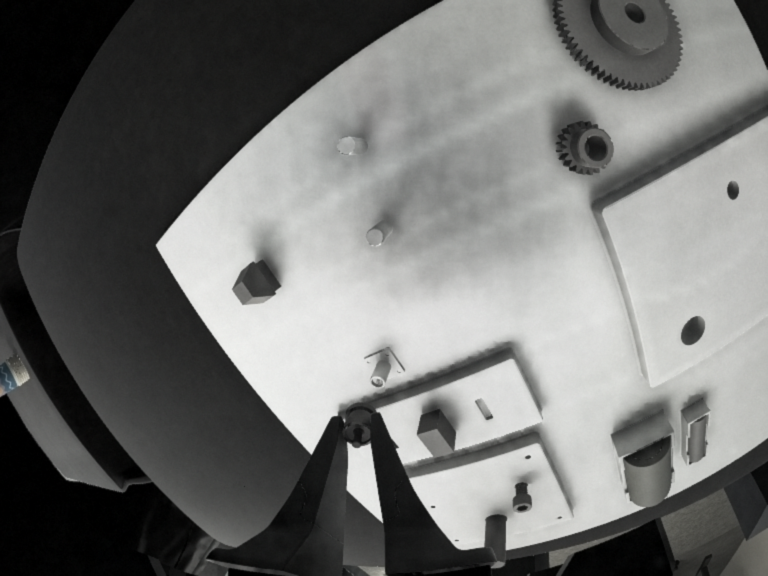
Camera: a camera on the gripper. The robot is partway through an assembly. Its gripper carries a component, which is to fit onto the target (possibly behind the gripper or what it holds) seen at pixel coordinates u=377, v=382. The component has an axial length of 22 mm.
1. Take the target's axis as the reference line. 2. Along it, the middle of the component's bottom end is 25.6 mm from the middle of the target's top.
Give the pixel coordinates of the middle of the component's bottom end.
[361, 415]
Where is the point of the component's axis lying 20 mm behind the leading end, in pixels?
[357, 442]
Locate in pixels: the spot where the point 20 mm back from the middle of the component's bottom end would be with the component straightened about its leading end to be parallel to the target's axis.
[348, 446]
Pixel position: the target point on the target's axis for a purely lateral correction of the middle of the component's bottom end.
[363, 415]
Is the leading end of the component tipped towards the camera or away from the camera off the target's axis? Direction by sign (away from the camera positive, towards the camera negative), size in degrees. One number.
12
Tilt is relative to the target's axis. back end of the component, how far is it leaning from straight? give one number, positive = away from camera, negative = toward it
-12°
